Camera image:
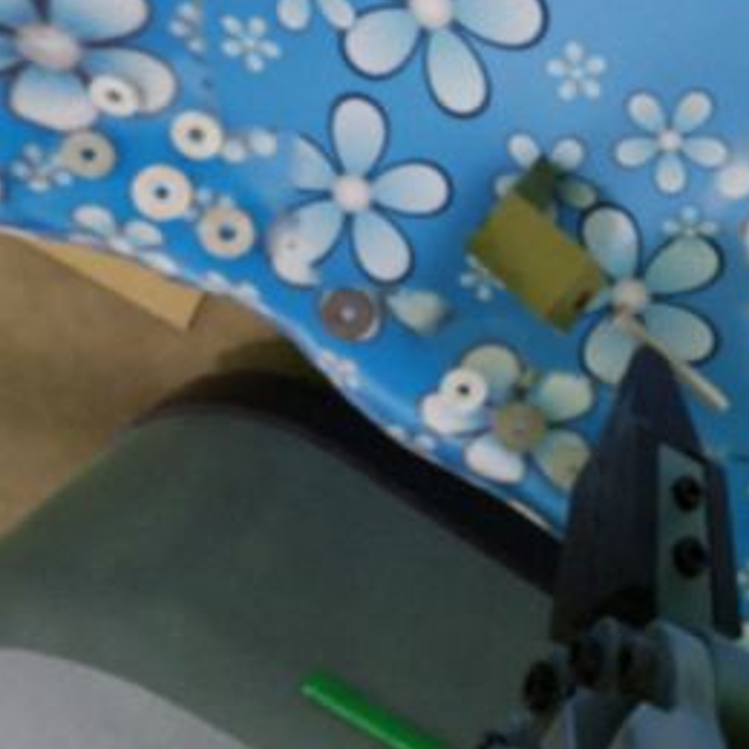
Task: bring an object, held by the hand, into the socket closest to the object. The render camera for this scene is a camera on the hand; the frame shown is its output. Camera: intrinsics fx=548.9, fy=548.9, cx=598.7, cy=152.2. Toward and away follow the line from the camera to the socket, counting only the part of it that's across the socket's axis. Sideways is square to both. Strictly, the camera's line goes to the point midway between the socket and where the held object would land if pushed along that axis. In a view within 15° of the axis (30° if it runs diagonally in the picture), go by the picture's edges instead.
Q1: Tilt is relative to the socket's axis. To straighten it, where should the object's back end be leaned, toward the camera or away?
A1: It should be leaned toward the camera.
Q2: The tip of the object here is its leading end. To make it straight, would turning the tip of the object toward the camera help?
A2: No
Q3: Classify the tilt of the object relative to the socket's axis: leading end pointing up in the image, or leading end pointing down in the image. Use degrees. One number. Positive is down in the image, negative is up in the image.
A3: 0
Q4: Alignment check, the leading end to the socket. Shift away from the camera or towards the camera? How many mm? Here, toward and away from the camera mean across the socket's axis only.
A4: Unclear from this view: somewhere between 8 mm towards and 3 mm away. A closer look or another angle would help.
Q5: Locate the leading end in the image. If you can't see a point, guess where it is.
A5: (613, 311)
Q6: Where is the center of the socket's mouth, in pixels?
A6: (585, 296)
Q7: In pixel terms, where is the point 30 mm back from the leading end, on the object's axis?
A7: (706, 392)
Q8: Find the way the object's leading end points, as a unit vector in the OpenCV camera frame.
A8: [-0.77, -0.62, 0.16]
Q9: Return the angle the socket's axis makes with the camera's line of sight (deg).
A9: 73°
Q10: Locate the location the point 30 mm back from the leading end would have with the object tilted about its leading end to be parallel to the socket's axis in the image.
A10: (709, 394)
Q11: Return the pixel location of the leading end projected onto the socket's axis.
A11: (606, 315)
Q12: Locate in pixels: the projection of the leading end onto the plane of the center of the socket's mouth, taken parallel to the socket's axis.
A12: (592, 293)
